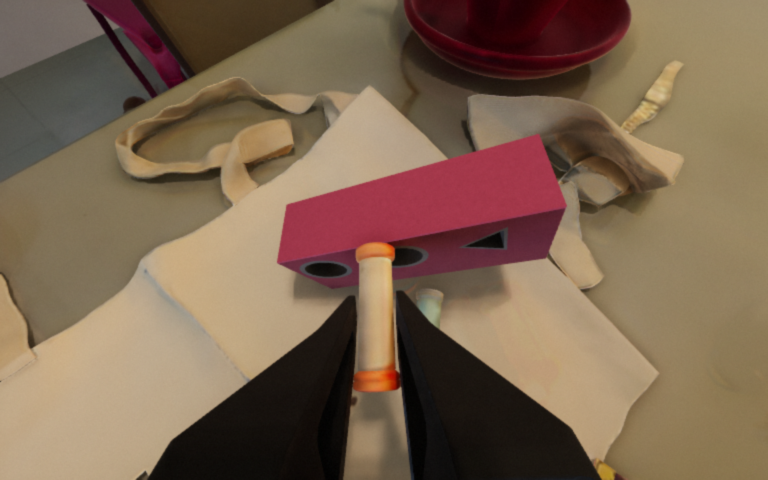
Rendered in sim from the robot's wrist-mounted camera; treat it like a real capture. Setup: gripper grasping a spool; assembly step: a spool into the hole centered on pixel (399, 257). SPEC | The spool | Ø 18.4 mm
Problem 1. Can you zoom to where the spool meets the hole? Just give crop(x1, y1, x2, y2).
crop(210, 190, 450, 430)
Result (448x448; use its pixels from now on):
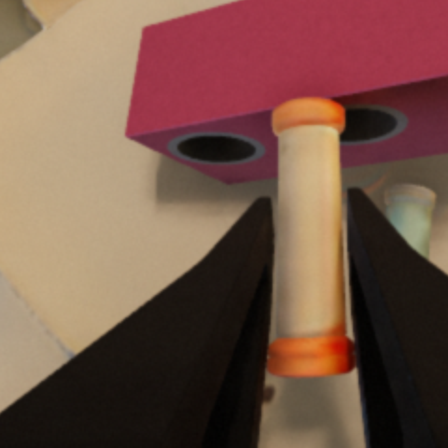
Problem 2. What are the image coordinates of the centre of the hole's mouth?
x=354, y=126
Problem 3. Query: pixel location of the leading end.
x=308, y=110
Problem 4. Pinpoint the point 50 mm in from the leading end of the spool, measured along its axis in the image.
x=311, y=328
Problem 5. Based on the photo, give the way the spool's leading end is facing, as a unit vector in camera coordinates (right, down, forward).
[-0.03, -0.91, 0.42]
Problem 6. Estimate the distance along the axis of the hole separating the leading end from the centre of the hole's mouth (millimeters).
2 mm
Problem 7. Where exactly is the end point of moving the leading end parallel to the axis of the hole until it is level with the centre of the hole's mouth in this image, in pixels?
x=308, y=102
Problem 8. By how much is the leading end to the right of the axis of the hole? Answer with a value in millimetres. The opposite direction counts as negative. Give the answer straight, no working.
-12
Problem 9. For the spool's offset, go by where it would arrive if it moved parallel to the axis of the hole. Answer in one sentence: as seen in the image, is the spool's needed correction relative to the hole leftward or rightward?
Its needed correction is rightward.
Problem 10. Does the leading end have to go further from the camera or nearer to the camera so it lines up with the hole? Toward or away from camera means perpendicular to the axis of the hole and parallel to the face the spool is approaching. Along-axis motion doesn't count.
further
